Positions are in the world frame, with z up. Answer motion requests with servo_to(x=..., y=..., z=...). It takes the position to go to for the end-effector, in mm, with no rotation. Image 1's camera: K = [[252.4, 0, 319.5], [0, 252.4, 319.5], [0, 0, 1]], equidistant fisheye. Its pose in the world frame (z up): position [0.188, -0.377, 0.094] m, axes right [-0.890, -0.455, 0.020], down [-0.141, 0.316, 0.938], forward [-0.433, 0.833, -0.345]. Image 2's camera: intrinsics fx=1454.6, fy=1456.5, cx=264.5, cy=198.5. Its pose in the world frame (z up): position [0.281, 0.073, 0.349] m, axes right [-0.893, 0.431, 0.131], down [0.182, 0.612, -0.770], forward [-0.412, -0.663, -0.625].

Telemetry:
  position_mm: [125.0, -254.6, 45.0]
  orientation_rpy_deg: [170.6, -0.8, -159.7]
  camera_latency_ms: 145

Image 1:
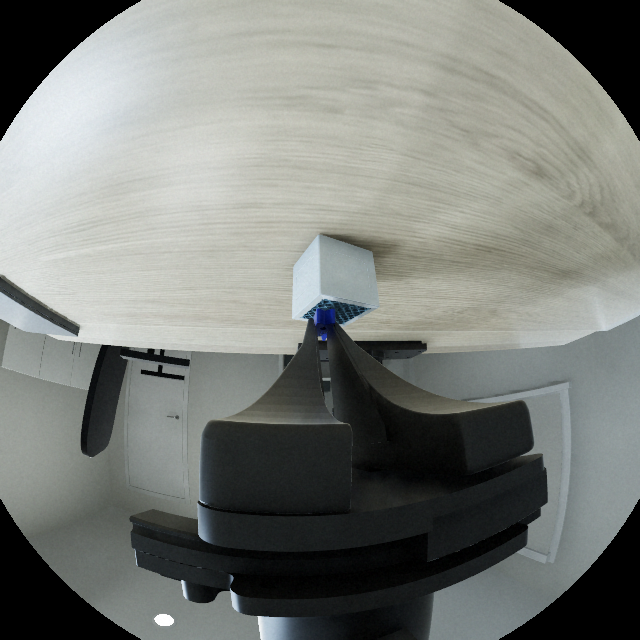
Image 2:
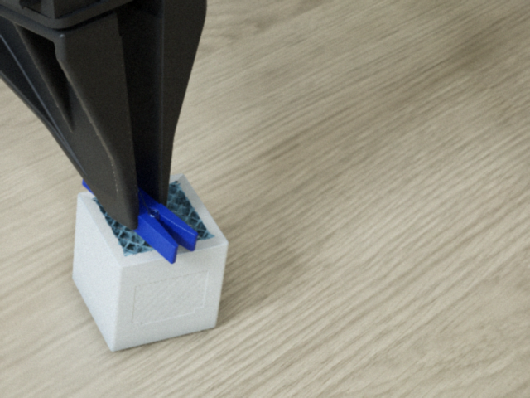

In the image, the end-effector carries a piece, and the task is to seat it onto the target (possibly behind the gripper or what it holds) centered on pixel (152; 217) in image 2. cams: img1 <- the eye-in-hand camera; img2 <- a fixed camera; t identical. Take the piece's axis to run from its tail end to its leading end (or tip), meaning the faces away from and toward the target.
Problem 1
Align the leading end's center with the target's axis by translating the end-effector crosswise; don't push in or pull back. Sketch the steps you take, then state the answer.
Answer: Now at [125.0, -254.6, 45.0]
Move by [-7.6, -3.3, 0.0]
x: 125.0 - 7.6 = 117.4
y: -254.6 - 3.3 = -257.9
z: 45.0 + 0.0 = 45.0
Final answer: servo_to(x=117.4, y=-257.9, z=45.0)
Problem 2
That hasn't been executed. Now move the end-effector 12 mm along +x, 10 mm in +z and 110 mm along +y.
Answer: servo_to(x=137.0, y=-144.6, z=55.0)
